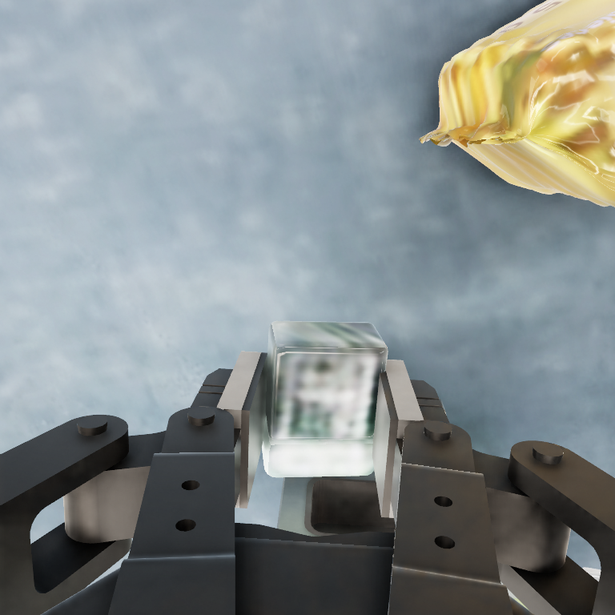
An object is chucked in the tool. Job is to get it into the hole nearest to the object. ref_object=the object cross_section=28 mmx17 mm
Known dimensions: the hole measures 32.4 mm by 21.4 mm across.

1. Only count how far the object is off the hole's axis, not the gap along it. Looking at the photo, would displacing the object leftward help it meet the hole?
No

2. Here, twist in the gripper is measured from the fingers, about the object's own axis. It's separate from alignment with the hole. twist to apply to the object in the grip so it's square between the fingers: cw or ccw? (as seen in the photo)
cw

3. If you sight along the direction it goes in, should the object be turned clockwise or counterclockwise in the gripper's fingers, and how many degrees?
Clockwise, 10 degrees

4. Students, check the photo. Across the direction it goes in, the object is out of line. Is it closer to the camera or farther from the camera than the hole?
Farther

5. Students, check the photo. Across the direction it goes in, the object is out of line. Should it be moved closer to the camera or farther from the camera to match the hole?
Closer

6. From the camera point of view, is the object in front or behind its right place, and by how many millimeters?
Behind, 1.4 mm

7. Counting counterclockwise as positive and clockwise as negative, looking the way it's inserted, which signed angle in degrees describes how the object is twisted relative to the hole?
10°
